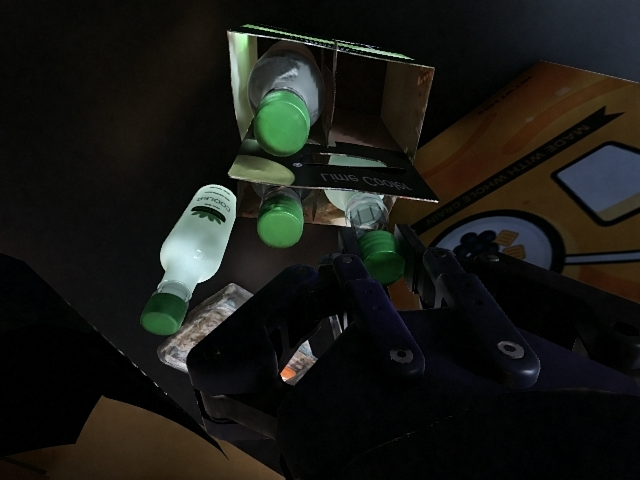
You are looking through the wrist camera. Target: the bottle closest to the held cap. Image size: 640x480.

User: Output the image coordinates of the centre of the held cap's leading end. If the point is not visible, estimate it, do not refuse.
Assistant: [375, 248]
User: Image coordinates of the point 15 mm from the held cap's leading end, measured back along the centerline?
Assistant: [381, 267]
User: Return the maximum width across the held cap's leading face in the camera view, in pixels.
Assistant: 48 px
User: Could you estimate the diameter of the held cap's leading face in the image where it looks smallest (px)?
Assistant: 36 px
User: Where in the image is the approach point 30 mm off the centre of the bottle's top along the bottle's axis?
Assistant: [382, 270]
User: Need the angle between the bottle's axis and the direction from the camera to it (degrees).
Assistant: 36°
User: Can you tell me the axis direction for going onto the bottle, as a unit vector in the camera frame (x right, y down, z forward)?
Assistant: [-0.03, -0.58, 0.81]
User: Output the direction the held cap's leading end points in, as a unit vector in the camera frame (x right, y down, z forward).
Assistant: [-0.06, -0.60, 0.80]
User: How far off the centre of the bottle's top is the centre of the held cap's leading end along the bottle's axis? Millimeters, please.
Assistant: 8.4 mm
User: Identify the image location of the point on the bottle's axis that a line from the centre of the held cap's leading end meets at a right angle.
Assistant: [374, 243]
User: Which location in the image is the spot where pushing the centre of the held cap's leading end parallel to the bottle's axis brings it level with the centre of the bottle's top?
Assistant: [372, 239]
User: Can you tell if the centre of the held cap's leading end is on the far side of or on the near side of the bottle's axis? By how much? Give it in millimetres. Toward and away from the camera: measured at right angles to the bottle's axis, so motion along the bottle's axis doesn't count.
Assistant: far side, 3.6 mm
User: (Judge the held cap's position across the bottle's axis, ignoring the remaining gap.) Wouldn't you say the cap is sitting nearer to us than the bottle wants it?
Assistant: No
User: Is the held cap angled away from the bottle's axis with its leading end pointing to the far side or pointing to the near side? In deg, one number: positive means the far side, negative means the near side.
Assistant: -1
